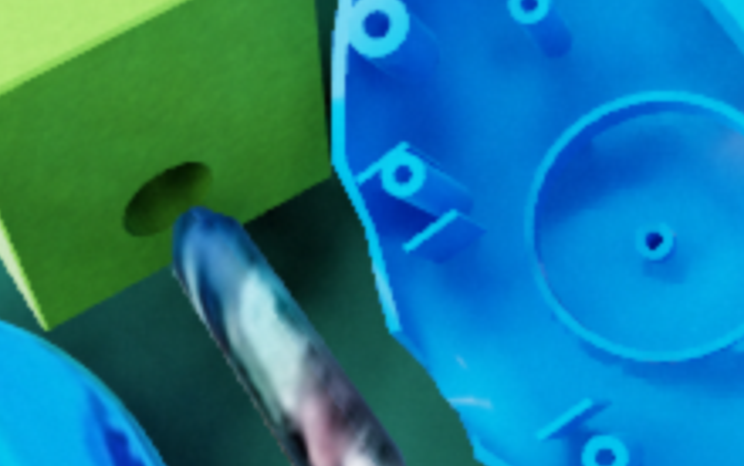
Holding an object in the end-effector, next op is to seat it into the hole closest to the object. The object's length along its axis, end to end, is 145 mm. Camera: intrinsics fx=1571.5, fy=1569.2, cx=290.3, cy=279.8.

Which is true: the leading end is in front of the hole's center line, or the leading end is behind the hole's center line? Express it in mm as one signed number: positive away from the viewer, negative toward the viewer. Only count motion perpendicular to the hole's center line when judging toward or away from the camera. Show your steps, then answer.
Leading end at [188, 220], hole at [167, 199]
Gap along the axis ≈ 2.6 mm
Pushed straight in, it lands at [180, 208]
Its miss has a component of 14.1 px away from the viewer
Scale that way ≈ 3.67 px/mm
Offset = 14.1 / 3.67 = 3.8 mm
So: 3.8

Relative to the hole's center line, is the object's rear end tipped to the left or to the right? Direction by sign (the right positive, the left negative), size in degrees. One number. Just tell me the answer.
-1

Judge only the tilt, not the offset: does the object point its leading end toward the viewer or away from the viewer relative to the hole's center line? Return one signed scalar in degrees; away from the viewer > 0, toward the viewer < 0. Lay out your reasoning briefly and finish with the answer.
If it were straight, the object would be seen about 58° from end-on
It's seen about 52° from end-on
Its rear end leans 58 - 52 = 6° toward the viewer, so its leading end points away from the viewer
So: 6
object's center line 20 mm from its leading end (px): [251, 314]
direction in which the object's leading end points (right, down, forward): [-0.47, -0.68, 0.56]
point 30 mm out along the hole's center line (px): [272, 350]
